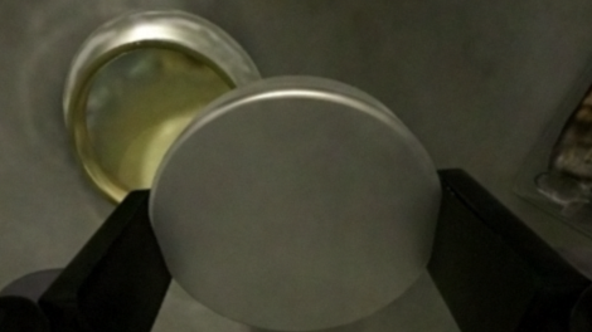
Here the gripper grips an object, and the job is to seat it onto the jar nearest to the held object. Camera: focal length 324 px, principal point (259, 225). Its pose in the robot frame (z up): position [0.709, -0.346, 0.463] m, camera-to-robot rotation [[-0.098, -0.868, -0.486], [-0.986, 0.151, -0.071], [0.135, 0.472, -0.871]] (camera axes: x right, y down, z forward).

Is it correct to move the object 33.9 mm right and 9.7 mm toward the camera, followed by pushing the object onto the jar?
No. That move goes the wrong way. Swing the object's rear end 12 degrees right and 6 degrees toward the camera, pivoting on its leading end. Shift the object 33.9 mm left and 9.7 mm toward the camera. Then slide it straight on.
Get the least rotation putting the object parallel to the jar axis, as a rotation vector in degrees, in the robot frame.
[13, 5, 0]
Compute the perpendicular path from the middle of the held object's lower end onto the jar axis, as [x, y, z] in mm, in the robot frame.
[12.3, 33.0, 0.0]
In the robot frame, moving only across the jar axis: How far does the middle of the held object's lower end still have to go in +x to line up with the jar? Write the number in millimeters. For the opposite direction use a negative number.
12.3
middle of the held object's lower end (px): (289, 211)
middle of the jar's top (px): (165, 143)
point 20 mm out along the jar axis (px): (156, 162)
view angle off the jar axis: 16 degrees
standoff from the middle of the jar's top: 36.9 mm
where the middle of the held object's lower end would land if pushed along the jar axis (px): (267, 165)
